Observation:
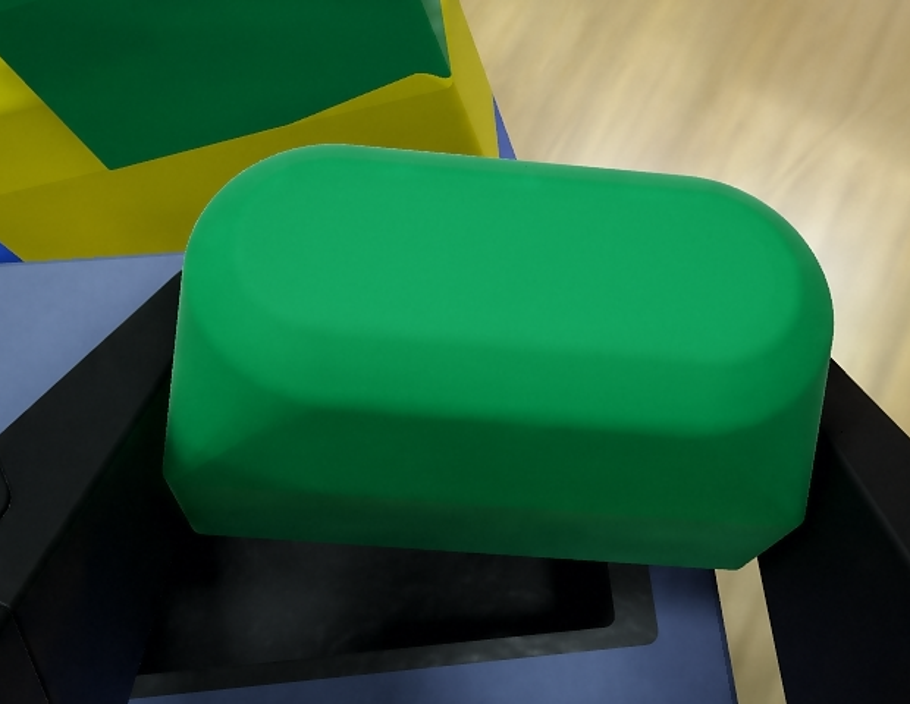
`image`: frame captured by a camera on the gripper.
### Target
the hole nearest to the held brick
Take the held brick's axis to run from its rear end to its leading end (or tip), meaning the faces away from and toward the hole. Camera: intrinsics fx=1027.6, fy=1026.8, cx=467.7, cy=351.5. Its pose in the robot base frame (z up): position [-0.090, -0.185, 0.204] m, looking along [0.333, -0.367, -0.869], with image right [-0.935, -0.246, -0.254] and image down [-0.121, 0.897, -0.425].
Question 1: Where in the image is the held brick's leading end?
(477, 424)

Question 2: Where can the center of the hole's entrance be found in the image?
(344, 519)

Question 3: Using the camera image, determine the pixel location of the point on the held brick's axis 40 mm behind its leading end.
(522, 255)

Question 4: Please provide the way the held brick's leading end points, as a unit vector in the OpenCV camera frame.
[-0.09, 0.43, 0.90]

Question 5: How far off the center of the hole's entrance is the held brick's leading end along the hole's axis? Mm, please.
Can't tell exactly when looking along the axis: about 3 to 17 mm. A look from the side would help.

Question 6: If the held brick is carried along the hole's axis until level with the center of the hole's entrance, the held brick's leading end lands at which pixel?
(472, 442)

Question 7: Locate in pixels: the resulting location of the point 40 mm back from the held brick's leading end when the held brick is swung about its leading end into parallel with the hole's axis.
(513, 304)

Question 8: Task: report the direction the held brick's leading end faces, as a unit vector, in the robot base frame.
[0.33, 0.08, -0.94]

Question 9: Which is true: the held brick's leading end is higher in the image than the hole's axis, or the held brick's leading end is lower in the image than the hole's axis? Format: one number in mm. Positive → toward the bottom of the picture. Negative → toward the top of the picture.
-10.2

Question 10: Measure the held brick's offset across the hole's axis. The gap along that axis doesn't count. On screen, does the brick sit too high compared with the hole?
Yes

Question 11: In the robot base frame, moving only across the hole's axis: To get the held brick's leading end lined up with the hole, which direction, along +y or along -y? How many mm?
+y, 13.9 mm

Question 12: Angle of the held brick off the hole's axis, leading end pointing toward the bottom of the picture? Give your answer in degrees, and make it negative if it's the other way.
7

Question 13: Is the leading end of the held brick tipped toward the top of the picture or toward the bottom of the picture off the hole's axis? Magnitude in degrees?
Down, 7°

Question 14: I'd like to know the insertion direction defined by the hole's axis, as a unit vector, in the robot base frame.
[0.34, -0.04, -0.94]

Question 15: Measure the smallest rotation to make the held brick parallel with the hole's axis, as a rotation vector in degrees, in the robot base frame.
[-6, 0, -2]

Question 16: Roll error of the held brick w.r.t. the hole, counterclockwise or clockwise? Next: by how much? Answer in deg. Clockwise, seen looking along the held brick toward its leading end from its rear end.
Clockwise, 9°

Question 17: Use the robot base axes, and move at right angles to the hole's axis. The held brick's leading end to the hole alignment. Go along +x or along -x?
+x

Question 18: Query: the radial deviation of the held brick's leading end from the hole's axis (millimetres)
19.0 mm
